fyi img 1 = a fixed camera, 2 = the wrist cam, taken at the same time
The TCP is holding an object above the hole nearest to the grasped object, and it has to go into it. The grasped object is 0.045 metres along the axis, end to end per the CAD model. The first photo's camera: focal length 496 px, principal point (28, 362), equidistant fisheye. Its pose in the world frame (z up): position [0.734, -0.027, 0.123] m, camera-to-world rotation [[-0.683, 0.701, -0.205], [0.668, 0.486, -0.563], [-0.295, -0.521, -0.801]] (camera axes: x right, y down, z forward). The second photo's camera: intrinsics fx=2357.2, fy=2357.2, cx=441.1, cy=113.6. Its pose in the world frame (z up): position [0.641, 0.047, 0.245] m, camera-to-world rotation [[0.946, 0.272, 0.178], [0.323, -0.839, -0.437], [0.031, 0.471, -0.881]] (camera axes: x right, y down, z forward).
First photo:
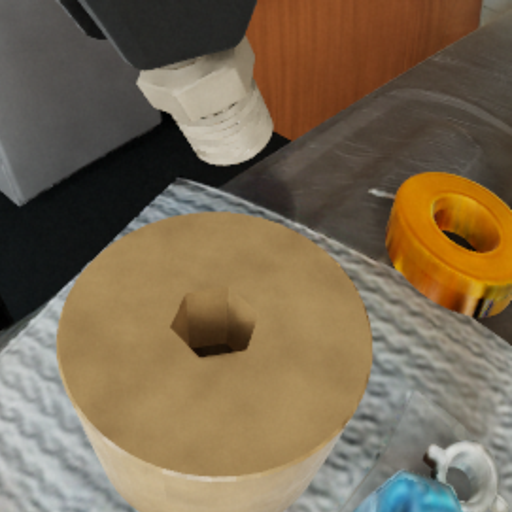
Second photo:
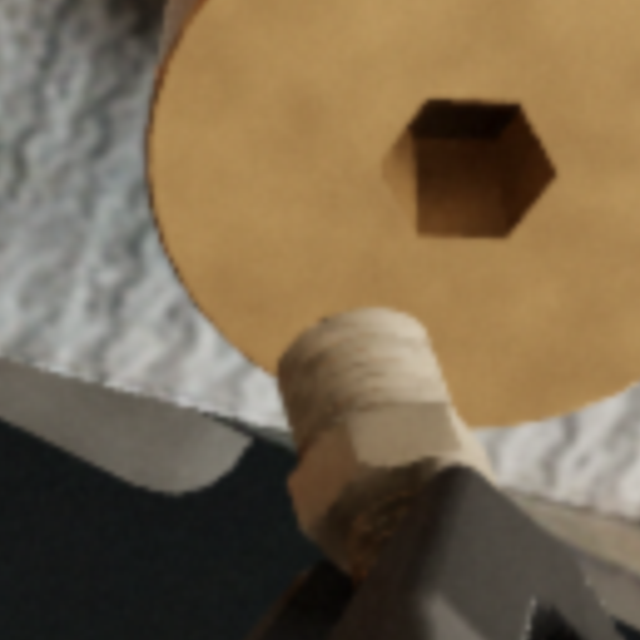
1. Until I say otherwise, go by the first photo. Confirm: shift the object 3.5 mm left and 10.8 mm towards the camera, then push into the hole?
Not yet. Tilt the object's rear end 19° right and 11° away from the camera, pivoting on its leading end. Then make that move, and push it straight in.

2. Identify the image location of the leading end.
(233, 135)

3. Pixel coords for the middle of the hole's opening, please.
(215, 320)

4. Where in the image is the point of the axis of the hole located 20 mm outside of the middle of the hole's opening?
(214, 246)

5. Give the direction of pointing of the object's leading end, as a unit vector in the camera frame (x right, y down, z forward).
[0.62, 0.35, 0.71]

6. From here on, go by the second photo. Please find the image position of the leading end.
(350, 356)

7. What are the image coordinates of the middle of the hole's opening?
(467, 170)

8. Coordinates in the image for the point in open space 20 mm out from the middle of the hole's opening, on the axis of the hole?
(476, 279)

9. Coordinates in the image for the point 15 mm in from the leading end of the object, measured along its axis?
(397, 497)

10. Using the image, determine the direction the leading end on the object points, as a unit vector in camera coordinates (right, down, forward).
[-0.28, -0.68, 0.68]

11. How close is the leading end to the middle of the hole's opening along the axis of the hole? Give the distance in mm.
33.9 mm

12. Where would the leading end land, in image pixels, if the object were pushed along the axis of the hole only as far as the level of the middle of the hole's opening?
(351, 160)

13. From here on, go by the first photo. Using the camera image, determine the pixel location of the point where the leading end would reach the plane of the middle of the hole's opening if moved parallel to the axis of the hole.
(233, 278)
